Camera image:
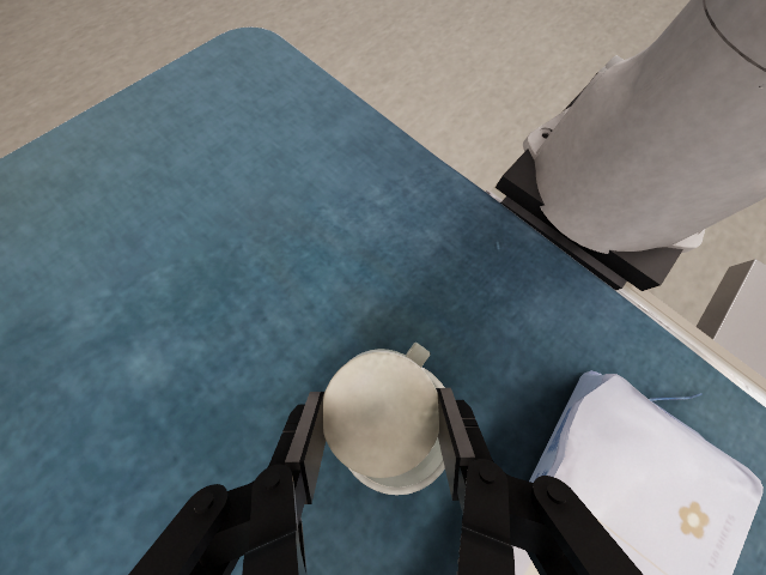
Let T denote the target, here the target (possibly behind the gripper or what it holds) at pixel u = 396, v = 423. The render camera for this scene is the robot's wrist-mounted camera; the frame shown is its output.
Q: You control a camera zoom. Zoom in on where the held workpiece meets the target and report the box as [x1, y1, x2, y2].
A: [300, 240, 580, 520]
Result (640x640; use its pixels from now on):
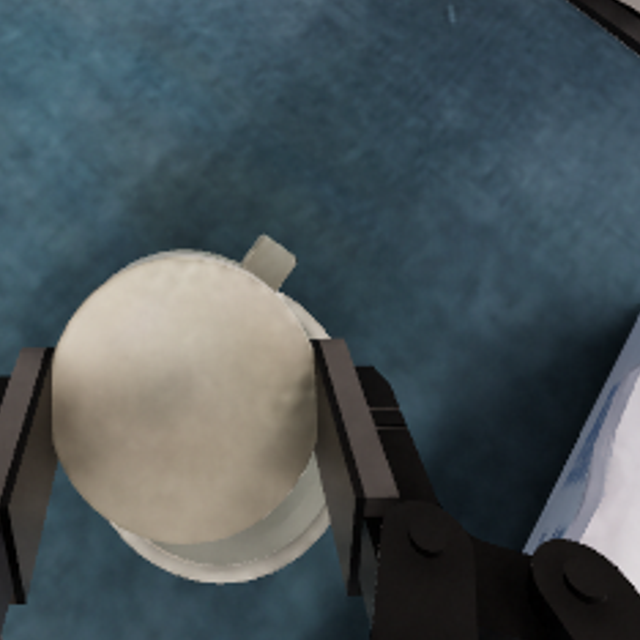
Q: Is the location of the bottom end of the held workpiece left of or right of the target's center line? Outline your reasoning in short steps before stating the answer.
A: Leading end at [185, 368], target at [220, 420]
Gap along the axis ≈ 28.9 mm
Pushed straight in, it lands at [184, 358]
Its miss has a component of 35.8 px left
Scale that way ≈ 3.74 px/mm
Offset = 35.8 / 3.74 = 9.6 mm
Answer: Left
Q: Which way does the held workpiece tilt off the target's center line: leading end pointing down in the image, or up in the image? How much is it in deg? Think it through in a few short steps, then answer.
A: Leading end at [185, 368]
10 mm back along its center line: [184, 383]
If it were straight, that would be at [185, 373]
The difference has a component of 10.3 px down in the image
At about 5.13 px/mm, that's 10.3 / 5.13 = 2.0 mm
Its rear end leans asin(2.0 / 10) = 12° that way, so its leading end points up in the image
Answer: Up, 12°
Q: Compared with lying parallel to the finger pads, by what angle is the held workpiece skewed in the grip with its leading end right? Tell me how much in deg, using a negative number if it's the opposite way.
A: 0
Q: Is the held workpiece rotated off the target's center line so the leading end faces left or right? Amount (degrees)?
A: Right, 1°
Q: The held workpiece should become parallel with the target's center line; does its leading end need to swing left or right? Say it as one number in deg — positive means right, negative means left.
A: -1
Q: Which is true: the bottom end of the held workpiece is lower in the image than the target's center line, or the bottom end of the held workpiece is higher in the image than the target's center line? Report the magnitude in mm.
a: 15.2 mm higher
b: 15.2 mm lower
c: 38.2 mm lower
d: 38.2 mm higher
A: a
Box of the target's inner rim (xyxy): [92, 288, 348, 569]
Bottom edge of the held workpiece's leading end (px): [185, 492]
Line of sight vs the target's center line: 10°
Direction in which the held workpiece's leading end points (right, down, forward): [0.01, 0.10, 0.99]
